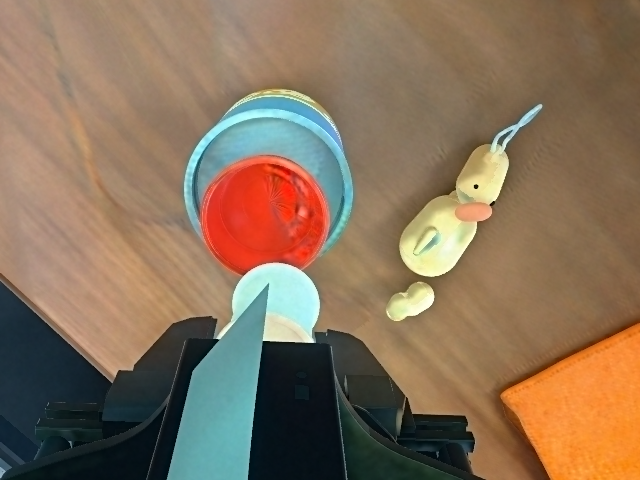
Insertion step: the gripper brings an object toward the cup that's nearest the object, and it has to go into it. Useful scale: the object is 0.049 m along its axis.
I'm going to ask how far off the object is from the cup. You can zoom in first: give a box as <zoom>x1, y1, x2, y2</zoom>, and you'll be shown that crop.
<zoom>120, 40, 510, 430</zoom>
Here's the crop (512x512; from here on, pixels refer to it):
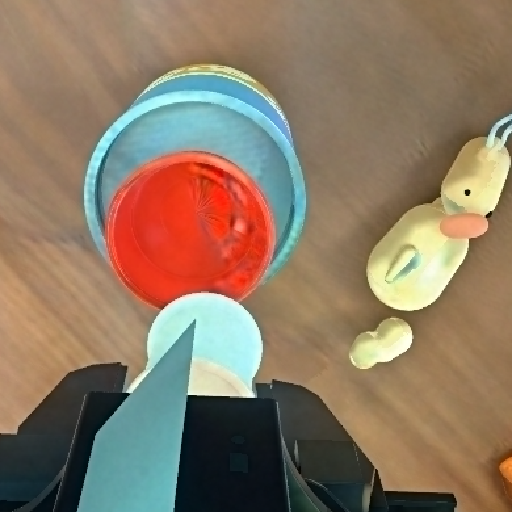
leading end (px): (205, 346)
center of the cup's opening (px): (190, 237)
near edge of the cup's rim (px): (202, 162)
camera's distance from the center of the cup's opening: 24.9 cm
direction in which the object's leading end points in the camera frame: [0.00, -0.24, 0.97]
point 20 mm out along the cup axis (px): (185, 260)
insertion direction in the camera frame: [-0.01, -0.32, 0.95]
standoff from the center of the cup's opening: 27.2 mm
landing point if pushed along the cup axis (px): (209, 307)
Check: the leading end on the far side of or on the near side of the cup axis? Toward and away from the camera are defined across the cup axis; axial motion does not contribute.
far side
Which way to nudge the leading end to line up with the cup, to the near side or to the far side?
near side
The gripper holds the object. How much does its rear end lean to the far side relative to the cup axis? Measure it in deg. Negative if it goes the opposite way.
-4
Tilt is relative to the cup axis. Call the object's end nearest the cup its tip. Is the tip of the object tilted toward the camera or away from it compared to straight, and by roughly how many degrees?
Away from the camera, 4°
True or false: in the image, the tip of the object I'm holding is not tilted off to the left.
True
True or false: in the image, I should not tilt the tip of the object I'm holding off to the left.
False
